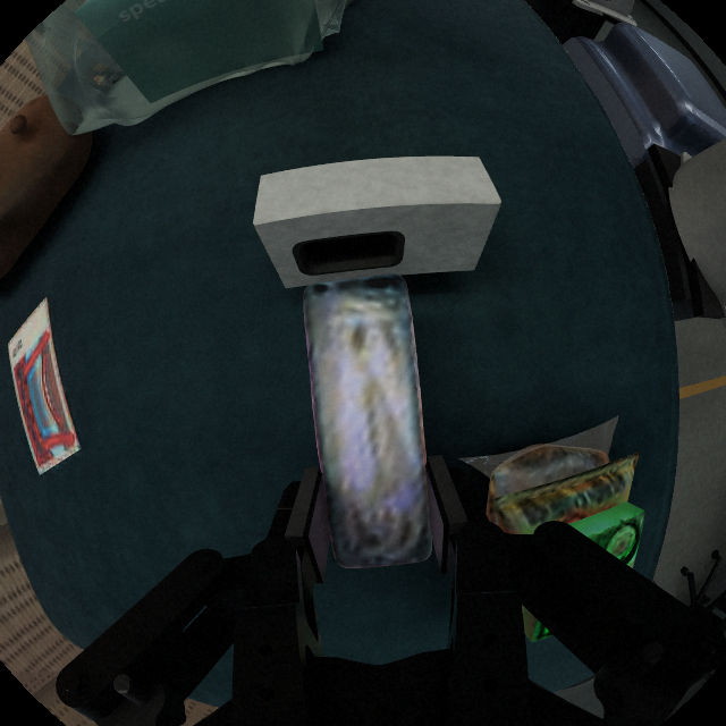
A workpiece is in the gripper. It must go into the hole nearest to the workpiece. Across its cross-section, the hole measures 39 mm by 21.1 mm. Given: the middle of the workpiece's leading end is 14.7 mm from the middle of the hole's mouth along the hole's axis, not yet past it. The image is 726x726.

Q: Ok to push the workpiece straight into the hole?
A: No. Swing the workpiece's tail end 10° closer to the camera, pivoting on its leading end. Move the workpiece 0.07 cm left. Then guide it straight in.
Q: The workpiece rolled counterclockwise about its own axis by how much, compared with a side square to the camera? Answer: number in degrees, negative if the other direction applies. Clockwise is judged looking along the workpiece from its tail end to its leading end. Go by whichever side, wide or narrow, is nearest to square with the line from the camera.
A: 3
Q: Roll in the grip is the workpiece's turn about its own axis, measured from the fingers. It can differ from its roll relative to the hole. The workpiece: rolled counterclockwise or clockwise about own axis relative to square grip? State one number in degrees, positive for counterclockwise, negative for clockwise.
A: 1
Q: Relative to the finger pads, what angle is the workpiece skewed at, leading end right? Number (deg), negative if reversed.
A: -1
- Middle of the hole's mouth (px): (349, 254)
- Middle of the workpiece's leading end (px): (353, 284)
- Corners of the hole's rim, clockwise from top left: (296, 244), (398, 232), (396, 264), (307, 274)
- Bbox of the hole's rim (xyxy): [296, 232, 398, 274]
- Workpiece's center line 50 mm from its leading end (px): (368, 417)
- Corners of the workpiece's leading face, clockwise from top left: (303, 282), (400, 269), (398, 286), (313, 297)
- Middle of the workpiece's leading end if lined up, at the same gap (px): (352, 284)
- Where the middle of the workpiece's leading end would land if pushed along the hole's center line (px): (351, 253)
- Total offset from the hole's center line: 0.08 cm
